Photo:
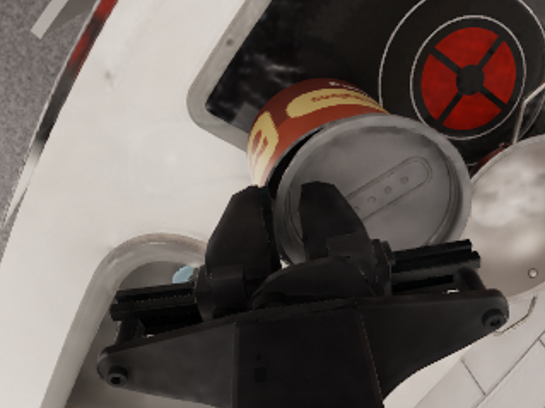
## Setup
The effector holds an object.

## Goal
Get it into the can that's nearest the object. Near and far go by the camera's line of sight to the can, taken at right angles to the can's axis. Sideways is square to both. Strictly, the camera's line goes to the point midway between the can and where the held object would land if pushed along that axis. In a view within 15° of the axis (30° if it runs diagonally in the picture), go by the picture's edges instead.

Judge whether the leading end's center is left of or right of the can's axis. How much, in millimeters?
right, 6.8 mm
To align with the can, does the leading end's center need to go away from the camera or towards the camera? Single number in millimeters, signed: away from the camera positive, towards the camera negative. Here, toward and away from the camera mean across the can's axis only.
1.7
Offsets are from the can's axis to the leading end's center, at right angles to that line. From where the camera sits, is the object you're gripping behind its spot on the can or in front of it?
In front
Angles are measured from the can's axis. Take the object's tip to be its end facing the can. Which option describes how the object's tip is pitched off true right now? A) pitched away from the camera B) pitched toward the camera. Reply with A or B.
A
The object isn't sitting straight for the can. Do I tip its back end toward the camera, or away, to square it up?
Away
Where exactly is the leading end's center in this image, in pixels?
(370, 198)
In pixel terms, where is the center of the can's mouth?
(352, 204)
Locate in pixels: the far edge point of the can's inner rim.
(389, 262)
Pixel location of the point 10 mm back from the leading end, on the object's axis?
(376, 212)
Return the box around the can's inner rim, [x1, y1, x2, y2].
[263, 119, 433, 276]
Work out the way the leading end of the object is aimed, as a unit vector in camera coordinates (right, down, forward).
[-0.17, -0.46, 0.87]
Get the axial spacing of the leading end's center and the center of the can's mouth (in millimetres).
5.4 mm
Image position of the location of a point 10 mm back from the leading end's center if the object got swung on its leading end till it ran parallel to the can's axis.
(380, 212)
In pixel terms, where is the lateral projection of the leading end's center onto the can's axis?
(356, 211)
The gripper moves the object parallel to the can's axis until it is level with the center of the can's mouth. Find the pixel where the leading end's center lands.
(366, 191)
